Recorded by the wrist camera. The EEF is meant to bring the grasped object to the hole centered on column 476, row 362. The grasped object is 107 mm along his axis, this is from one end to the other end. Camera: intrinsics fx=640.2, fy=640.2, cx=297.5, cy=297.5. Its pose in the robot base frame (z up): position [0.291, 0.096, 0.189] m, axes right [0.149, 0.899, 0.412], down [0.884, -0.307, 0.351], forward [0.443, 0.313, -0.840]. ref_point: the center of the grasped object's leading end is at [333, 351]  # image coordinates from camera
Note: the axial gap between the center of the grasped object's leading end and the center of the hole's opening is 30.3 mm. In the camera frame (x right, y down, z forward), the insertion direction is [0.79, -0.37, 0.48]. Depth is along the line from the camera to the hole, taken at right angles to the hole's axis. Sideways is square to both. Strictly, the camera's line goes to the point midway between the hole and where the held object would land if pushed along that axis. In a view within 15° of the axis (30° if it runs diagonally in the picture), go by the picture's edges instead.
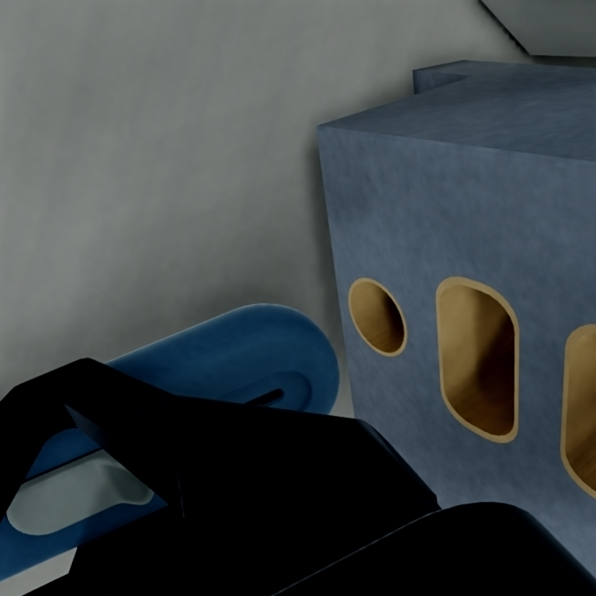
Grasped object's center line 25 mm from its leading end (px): [213, 402]
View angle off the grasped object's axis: 78.5 degrees
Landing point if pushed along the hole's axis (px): [439, 293]
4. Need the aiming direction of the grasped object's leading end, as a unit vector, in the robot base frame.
[-0.11, 0.99, 0.09]
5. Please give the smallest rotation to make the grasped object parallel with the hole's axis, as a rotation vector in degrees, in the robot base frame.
[-17, -1, -7]
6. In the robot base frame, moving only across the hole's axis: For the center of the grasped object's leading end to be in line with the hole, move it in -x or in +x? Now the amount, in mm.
13.8 mm +x
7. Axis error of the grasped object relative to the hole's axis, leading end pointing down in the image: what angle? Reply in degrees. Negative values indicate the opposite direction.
+6.3
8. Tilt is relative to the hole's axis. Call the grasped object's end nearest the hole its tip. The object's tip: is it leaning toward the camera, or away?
toward
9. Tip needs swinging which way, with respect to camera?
Away from the camera.
